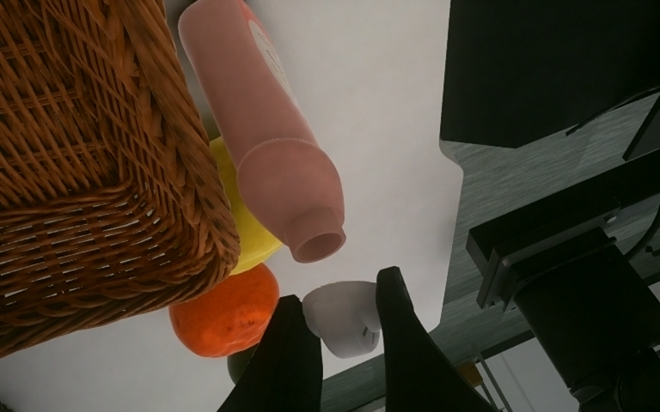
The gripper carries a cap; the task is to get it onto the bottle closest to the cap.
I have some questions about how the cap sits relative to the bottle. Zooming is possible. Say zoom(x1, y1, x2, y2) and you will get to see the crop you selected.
zoom(230, 190, 450, 410)
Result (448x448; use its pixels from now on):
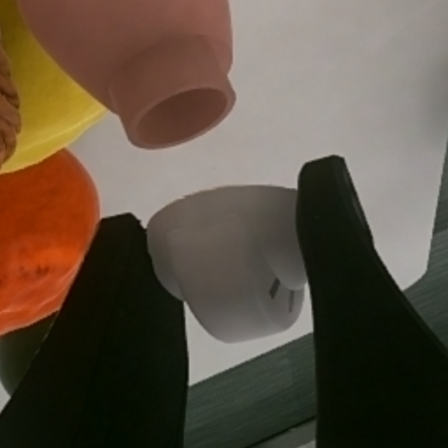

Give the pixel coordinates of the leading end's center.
x=233, y=217

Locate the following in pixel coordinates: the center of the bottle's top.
x=182, y=116

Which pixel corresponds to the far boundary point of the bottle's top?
x=192, y=140

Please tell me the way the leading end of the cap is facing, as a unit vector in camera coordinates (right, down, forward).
[-0.10, -0.85, 0.52]

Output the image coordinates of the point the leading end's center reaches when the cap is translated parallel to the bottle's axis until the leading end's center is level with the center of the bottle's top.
x=196, y=133

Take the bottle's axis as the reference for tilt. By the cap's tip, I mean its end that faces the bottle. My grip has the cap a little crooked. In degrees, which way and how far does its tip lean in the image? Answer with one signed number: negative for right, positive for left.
-16°

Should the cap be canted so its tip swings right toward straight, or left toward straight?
Left

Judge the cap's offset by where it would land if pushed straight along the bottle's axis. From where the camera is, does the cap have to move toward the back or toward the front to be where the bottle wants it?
front

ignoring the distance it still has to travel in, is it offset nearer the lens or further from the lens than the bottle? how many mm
further from the lens, 7.9 mm
